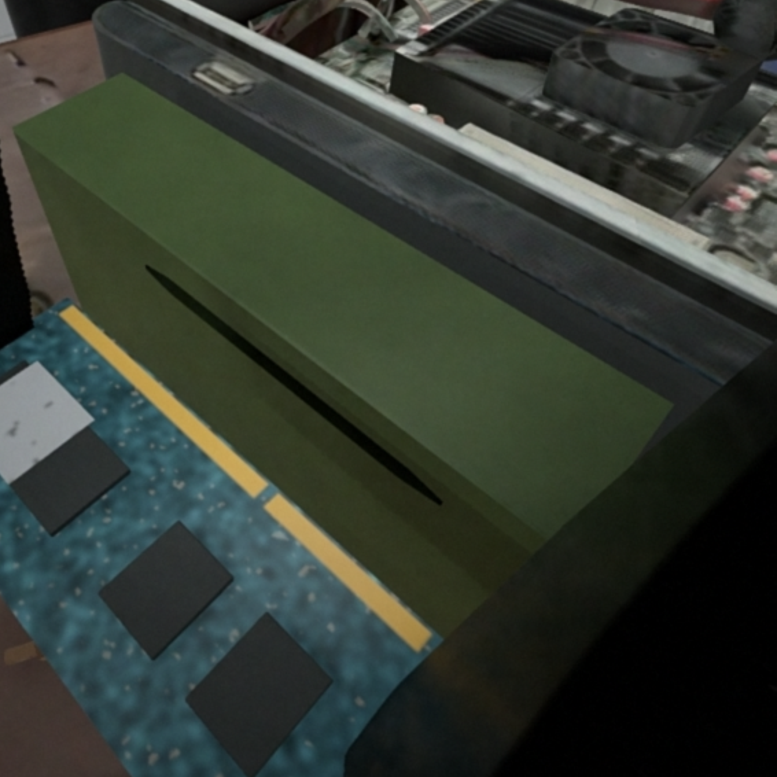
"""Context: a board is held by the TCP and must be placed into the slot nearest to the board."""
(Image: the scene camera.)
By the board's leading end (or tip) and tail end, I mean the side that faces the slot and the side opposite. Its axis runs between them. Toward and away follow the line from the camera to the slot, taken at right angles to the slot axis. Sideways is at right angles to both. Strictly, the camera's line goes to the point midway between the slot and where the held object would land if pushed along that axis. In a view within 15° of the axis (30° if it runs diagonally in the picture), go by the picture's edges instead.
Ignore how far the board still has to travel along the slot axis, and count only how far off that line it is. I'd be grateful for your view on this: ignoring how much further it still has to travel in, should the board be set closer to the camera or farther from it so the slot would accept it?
farther
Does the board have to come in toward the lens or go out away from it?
out
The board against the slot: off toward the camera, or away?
toward the camera
